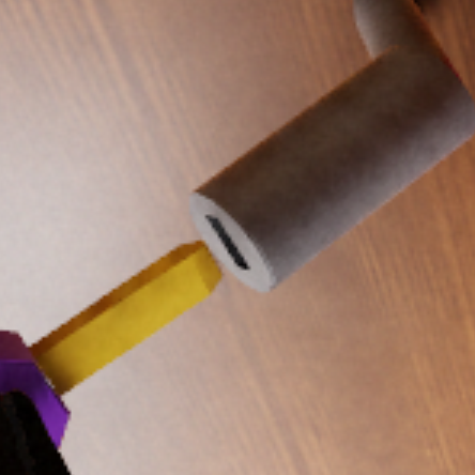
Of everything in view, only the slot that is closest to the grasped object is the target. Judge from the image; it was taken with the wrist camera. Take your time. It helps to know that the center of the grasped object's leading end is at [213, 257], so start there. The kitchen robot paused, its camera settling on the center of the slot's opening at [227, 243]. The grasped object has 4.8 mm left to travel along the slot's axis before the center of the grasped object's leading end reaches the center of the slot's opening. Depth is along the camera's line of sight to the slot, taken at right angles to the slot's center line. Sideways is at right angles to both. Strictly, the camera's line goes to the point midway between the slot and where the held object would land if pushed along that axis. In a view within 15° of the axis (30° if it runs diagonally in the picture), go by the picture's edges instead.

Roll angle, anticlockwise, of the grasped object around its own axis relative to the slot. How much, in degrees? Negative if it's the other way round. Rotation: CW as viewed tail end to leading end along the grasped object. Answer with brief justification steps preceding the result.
Across its leading end, its midline runs from [203, 238] to [222, 276]
Matched to the slot, that would run from [199, 235] to [227, 279]
So it's rolled about 21° clockwise
Final answer: -21

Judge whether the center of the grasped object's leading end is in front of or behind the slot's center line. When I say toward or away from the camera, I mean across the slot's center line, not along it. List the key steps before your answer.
Leading end at [213, 257], slot at [227, 243]
Gap along the axis ≈ 4.8 mm
Pushed straight in, it lands at [240, 237]
Its miss has a component of 13.2 px toward the viewer
Scale that way ≈ 2.24 px/mm
Offset = 13.2 / 2.24 = 5.9 mm
Final answer: in front

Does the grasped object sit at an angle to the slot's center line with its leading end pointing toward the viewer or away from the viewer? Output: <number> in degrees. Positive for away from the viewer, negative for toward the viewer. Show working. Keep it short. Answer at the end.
If it were straight, the grasped object would be seen about 74° from end-on
It's seen about 80° from end-on
Its tail end leans 80 - 74 = 6° away from the viewer, so its leading end points toward the viewer
Final answer: -6
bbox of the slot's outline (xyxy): [204, 215, 252, 271]
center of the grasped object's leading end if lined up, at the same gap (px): [201, 262]
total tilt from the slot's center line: 7°
